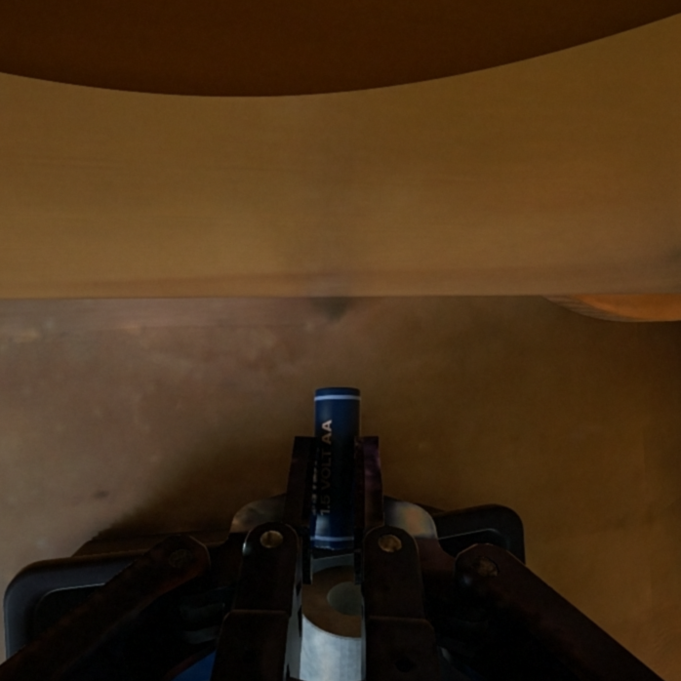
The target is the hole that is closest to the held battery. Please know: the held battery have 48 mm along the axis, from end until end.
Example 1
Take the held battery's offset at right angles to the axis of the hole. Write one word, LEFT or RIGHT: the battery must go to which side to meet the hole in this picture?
RIGHT
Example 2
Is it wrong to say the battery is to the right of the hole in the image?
Yes
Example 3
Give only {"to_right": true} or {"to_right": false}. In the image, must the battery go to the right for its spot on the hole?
{"to_right": true}
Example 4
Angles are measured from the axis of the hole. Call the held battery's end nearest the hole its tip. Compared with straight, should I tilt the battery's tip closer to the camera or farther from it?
Farther from the camera.
